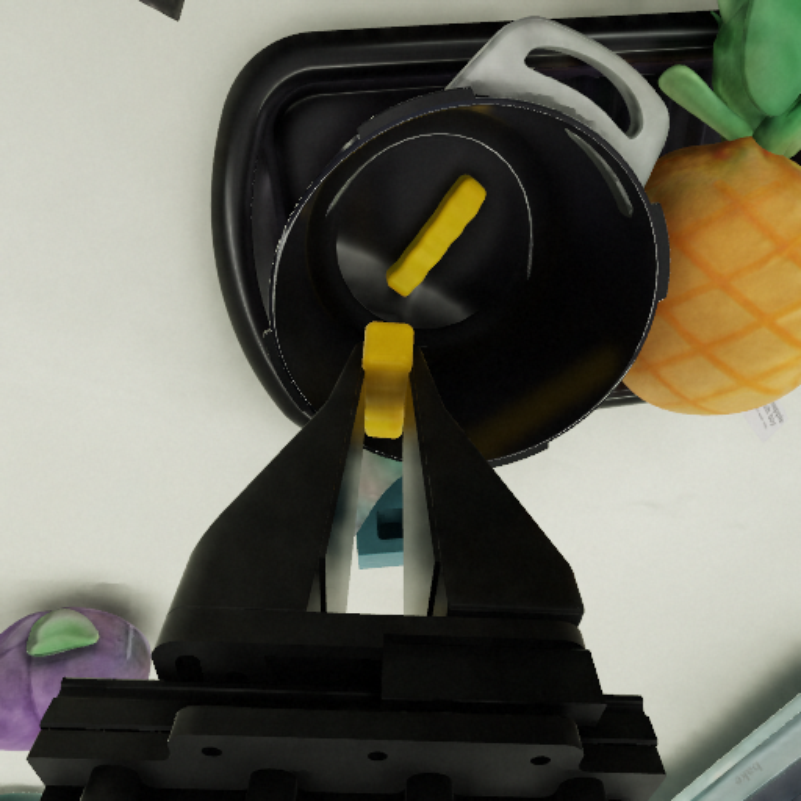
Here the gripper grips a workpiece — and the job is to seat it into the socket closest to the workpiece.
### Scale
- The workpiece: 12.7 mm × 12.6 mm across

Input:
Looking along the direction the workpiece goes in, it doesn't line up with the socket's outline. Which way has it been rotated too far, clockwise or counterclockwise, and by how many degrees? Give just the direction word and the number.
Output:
clockwise 8.4

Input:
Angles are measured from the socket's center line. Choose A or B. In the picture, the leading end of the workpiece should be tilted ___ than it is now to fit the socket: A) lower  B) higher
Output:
A

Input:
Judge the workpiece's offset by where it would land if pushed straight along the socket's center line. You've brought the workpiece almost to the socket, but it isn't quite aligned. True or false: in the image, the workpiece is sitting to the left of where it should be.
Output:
True

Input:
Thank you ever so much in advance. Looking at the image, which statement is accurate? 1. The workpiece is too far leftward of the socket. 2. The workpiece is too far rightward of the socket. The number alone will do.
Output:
1

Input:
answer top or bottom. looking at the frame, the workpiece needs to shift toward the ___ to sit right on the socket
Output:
bottom

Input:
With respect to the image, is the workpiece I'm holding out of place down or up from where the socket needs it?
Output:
up

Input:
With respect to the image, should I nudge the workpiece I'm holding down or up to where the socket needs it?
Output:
down
